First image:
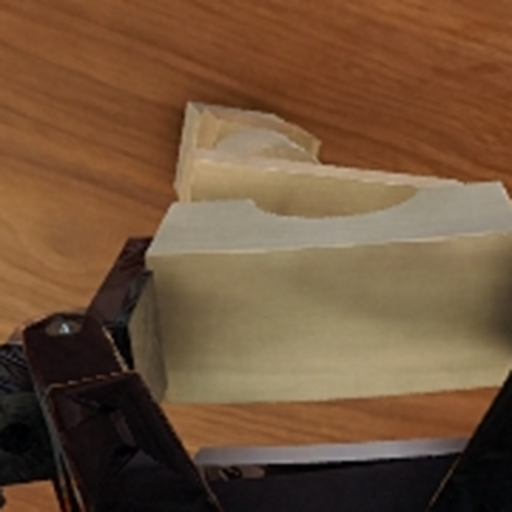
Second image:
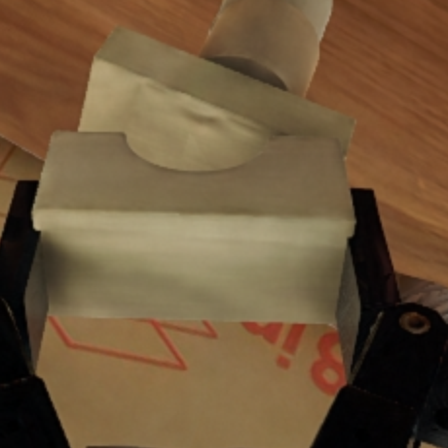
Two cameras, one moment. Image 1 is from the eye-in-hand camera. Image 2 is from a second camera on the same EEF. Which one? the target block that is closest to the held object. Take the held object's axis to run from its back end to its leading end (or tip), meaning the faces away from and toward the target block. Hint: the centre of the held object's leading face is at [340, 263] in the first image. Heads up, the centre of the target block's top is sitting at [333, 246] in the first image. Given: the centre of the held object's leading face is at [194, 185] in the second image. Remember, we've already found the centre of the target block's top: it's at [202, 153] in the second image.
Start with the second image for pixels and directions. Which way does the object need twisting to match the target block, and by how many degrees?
Clockwise, 14°
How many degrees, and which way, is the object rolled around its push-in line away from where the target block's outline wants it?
14° counterclockwise.
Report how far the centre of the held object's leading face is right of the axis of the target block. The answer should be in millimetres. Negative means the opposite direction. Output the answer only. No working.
+1.6
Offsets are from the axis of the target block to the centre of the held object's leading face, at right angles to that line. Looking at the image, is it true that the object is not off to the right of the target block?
No
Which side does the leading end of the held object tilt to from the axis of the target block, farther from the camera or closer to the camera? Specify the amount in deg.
farther, 9°
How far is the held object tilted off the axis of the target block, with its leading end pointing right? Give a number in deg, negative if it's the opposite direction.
-14
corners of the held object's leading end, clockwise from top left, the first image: [171, 201], [500, 179], [505, 316], [187, 336]
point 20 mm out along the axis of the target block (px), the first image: [362, 274]
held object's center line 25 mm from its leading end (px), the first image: [341, 317]
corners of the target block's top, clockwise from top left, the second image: [92, 55], [348, 157], [304, 243], [72, 149]
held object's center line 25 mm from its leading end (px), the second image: [192, 259]
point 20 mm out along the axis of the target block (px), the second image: [175, 207]
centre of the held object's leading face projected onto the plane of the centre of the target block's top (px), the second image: [209, 154]
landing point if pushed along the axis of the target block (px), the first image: [325, 247]
